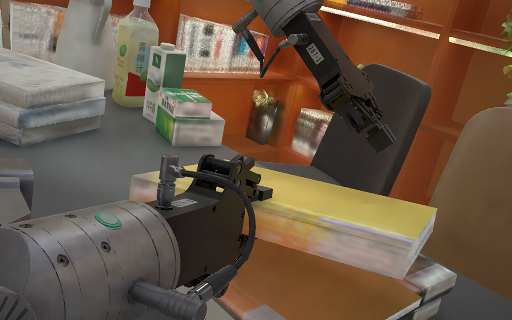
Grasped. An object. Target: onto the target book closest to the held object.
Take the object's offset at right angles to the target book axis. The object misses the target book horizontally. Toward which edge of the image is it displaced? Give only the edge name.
right
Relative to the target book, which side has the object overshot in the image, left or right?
Right
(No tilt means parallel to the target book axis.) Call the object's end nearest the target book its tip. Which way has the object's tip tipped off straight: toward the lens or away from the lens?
Toward the lens, by 9°.
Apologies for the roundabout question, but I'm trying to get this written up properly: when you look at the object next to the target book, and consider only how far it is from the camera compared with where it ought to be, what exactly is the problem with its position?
It's too close to the camera
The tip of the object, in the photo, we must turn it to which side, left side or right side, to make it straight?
left
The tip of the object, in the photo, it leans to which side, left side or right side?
right
